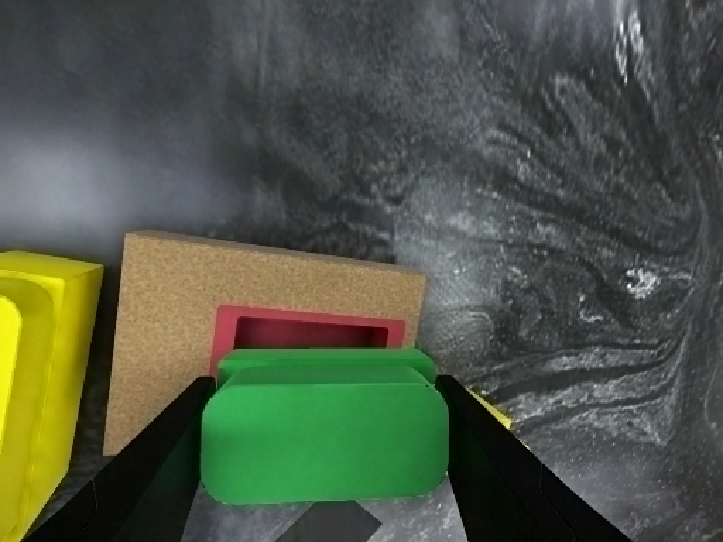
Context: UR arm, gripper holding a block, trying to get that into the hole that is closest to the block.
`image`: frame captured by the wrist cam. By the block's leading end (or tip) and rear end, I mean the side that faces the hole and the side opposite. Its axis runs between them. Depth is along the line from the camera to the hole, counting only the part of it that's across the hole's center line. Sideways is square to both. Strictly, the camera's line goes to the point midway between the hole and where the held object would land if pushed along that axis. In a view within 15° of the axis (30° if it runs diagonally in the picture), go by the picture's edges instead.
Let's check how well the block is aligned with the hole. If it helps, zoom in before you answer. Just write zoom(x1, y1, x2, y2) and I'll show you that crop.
zoom(80, 212, 410, 542)
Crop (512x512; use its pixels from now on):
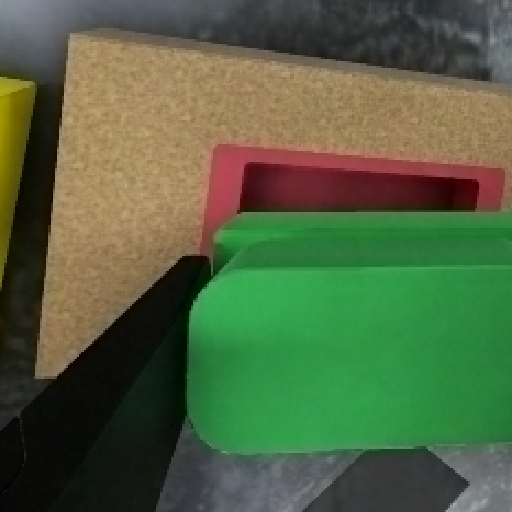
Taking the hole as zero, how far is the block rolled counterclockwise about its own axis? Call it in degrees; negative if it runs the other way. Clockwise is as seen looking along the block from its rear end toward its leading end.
7
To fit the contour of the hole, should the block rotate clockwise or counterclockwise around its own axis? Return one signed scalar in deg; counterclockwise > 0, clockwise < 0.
-7
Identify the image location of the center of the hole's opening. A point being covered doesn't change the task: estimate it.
(361, 230)
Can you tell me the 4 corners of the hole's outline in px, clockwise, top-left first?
(244, 161), (480, 180), (461, 288), (228, 285)
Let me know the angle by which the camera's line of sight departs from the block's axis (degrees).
17
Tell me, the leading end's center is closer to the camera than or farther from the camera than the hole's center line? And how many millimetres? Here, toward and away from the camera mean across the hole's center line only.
1 mm closer
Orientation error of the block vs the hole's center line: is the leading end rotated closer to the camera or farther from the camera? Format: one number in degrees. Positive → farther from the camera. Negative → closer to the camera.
15
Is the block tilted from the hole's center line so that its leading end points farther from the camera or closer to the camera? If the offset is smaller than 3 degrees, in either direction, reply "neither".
Farther
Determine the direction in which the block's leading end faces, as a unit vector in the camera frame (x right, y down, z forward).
[-0.10, 0.03, 0.99]
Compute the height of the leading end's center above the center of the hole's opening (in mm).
32
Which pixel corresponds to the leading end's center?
(384, 283)
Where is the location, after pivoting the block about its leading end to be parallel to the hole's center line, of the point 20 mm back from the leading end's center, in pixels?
(408, 332)
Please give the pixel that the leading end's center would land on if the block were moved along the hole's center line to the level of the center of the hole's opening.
(358, 229)
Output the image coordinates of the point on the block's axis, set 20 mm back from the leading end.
(385, 316)
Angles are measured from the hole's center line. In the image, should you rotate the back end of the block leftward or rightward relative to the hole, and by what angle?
Rightward, 7°
